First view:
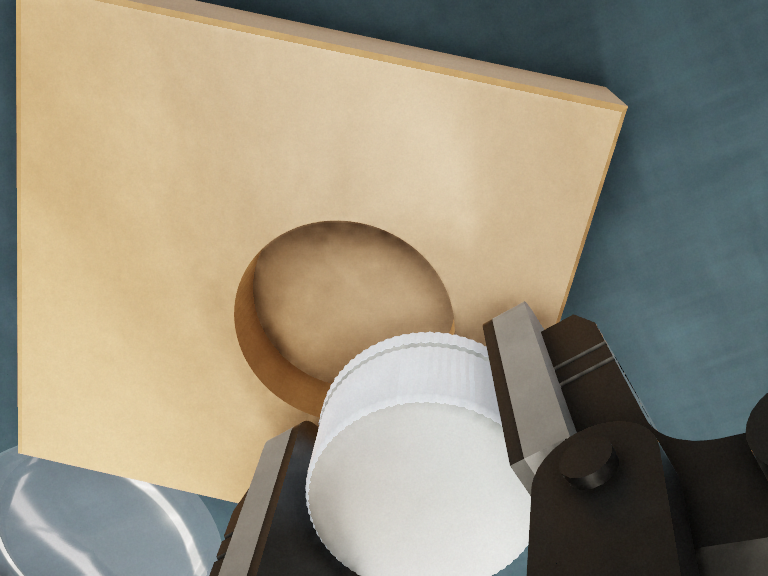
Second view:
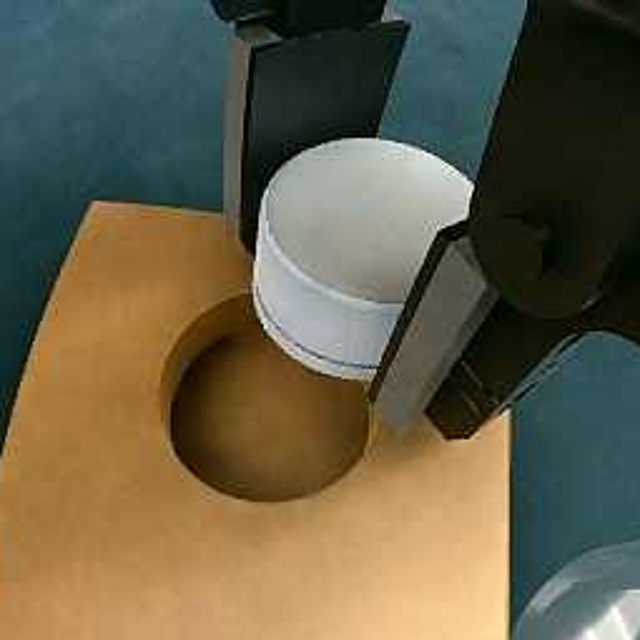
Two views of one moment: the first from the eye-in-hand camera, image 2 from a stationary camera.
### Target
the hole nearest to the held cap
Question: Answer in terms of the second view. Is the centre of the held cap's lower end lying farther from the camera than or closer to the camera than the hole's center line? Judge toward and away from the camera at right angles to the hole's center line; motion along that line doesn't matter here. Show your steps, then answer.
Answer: The second view: leading end at [359, 289], hole at [271, 388]
The first view: leading end at [427, 426], hole at [342, 326]
Let g be the gap along the axis, d the offset away from the second view's camera, and s the offset to the right in the second view
s ≈ 9.9 mm
In the second view it looks 15.7 mm out along the axis: 0.4 g + 0.91 d - 0.13 s = 15.7
In the first view it looks 9.7 mm out along the axis: 0.46 g - 0.1 d + 0.88 s = 9.7
Solving: g = 5.7 mm, d = 16.2 mm
Final answer: Farther

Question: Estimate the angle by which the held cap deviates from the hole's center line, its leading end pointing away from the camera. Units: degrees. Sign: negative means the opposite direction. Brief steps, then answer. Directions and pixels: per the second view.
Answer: Leading end at [359, 289]
10 mm back along its center line: [372, 245]
If it were straight, that would be at [372, 249]
The difference has a component of 4.0 px farther from the camera
At about 5.59 px/mm, that's 4.0 / 5.59 = 0.7 mm
Its rear end leans asin(0.7 / 10) = 4° that way, so its leading end points closer to the camera
Final answer: -4

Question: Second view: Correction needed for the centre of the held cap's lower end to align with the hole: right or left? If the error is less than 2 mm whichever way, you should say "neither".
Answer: Left
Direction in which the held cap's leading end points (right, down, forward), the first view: [0.04, -0.39, 0.92]
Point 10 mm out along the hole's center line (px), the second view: [273, 357]
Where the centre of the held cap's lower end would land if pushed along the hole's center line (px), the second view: [352, 308]
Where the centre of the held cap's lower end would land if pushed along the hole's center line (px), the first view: [429, 406]

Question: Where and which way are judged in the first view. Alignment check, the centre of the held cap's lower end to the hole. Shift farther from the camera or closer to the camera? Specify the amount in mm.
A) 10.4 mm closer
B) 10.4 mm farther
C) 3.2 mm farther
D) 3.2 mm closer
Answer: A
